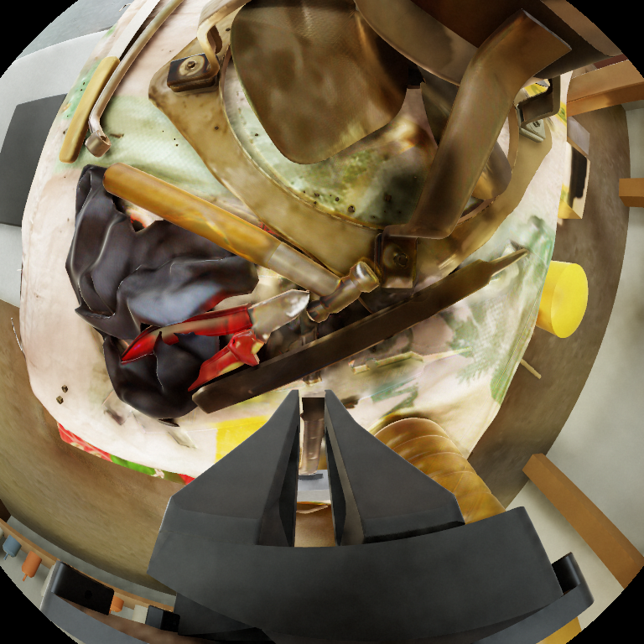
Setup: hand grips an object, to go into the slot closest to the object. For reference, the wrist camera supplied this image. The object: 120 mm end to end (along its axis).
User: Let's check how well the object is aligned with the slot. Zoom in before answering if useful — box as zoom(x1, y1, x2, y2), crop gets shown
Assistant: zoom(260, 420, 360, 520)
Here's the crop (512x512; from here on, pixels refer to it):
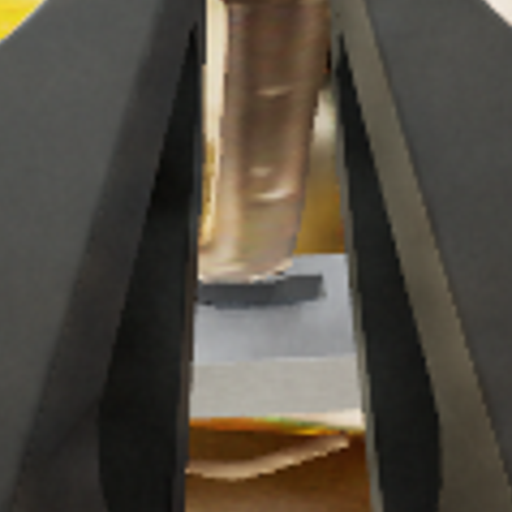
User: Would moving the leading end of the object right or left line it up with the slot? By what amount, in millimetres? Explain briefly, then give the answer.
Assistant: Leading end at (230, 274), slot at (261, 292)
Gap along the axis ≈ 7.3 mm
Pushed straight in, it lands at (229, 290)
Its miss has a component of 32.2 px left
Scale that way ≈ 6.65 px/mm
Offset = 32.2 / 6.65 = 4.8 mm
=> 4.8 mm right
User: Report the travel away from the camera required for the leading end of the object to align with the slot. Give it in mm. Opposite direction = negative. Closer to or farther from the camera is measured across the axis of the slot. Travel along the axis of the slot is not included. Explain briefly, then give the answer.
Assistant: Leading end at (230, 274), slot at (261, 292)
Gap along the axis ≈ 7.3 mm
Pushed straight in, it lands at (229, 290)
Its miss has a component of 2.0 px closer to the camera
Scale that way ≈ 5.94 px/mm
Offset = 2.0 / 5.94 = 0.3 mm
=> 0.3
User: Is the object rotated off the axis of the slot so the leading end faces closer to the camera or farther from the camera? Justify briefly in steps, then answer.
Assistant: Leading end at (230, 274)
50 mm back along its center line: (234, 169)
If it were straight, that would be at (240, 130)
The difference has a component of 38.1 px closer to the camera
At about 7.48 px/mm, that's 38.1 / 7.48 = 5.1 mm
Its back end leans asin(5.1 / 50) = 6° that way, so its leading end points farther from the camera
=> farther
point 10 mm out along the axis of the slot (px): (264, 269)
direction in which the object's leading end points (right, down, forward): [-0.06, 0.72, 0.69]
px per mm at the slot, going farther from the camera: 5.9
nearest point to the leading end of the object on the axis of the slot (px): (263, 275)
